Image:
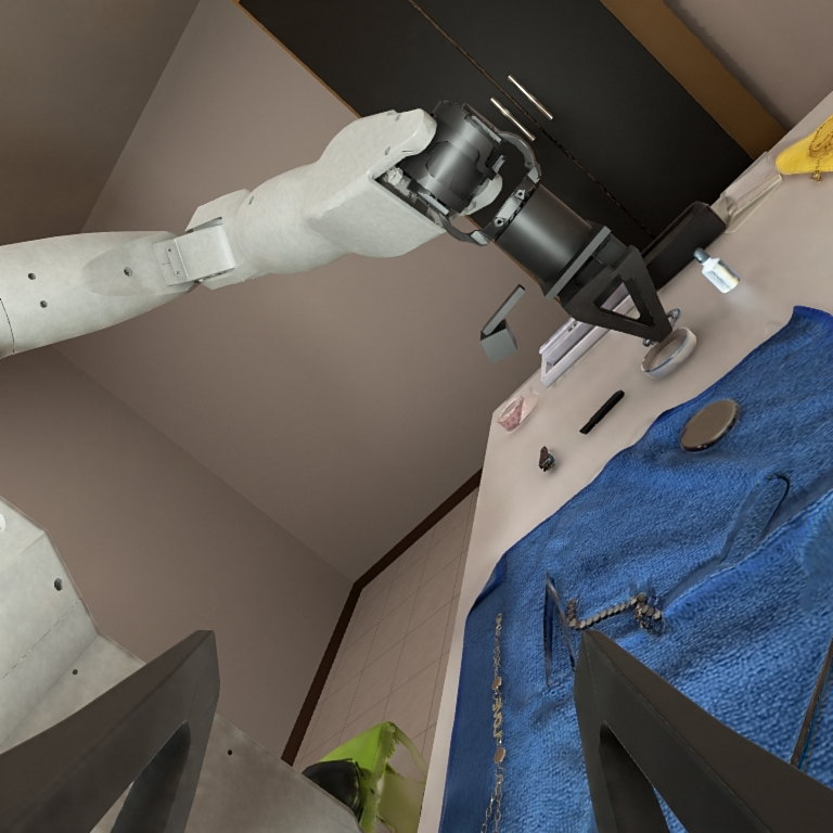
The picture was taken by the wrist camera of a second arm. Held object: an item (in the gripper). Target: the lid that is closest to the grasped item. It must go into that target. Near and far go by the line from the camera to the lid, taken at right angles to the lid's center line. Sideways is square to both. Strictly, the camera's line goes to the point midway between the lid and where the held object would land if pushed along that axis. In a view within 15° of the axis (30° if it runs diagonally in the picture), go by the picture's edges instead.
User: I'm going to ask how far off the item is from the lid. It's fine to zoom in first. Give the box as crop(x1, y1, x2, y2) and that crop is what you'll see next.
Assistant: crop(590, 300, 700, 410)
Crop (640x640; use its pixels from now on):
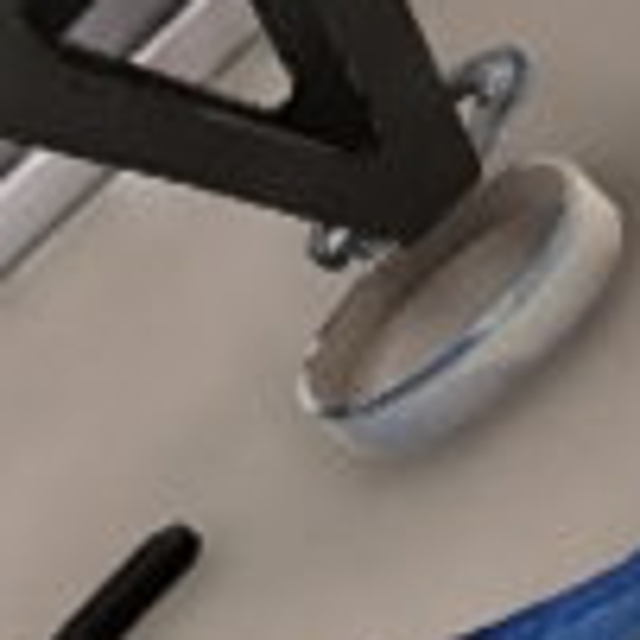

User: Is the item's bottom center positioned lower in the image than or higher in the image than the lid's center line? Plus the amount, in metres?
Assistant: higher, 0.0107 m

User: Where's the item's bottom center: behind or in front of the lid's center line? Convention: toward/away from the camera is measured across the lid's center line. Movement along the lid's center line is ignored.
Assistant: behind
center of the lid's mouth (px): [433, 285]
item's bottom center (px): [425, 167]
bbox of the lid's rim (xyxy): [307, 163, 565, 405]
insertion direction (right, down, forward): [0.75, 0.64, 0.14]
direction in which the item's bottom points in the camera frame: [0.79, 0.60, 0.12]
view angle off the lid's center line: 70°
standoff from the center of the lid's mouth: 0.0086 m
